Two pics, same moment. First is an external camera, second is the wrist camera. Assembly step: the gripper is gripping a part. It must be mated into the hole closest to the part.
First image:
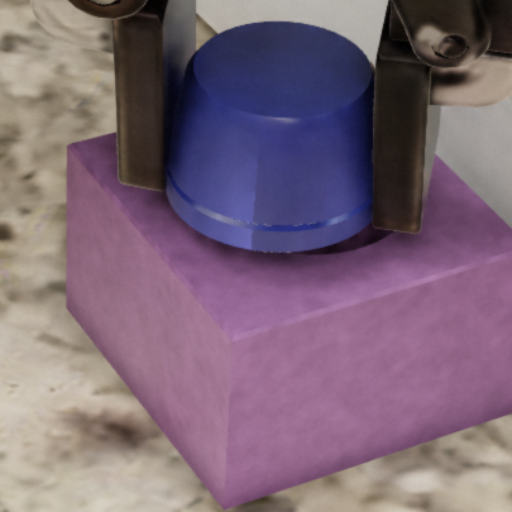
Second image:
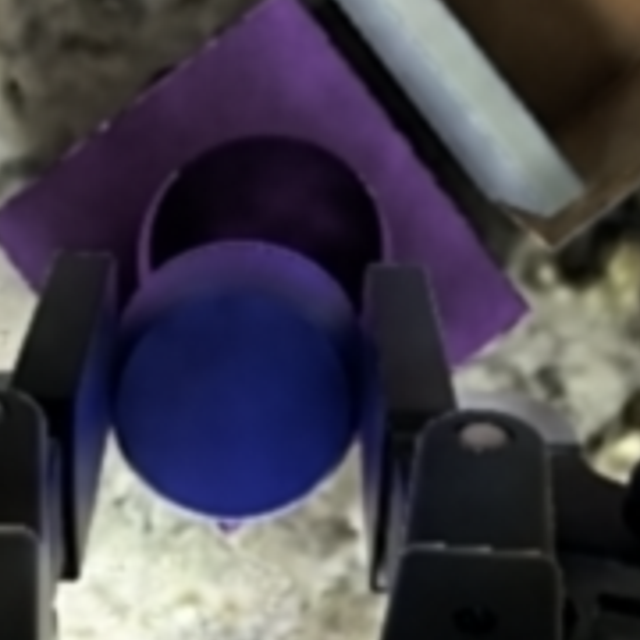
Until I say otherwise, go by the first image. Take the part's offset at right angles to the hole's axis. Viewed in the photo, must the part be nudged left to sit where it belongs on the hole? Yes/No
No
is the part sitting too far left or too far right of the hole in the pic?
too far left
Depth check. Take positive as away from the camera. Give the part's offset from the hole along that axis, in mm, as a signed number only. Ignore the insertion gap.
-12
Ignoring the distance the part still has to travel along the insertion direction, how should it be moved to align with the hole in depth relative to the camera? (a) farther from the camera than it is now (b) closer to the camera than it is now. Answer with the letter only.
a
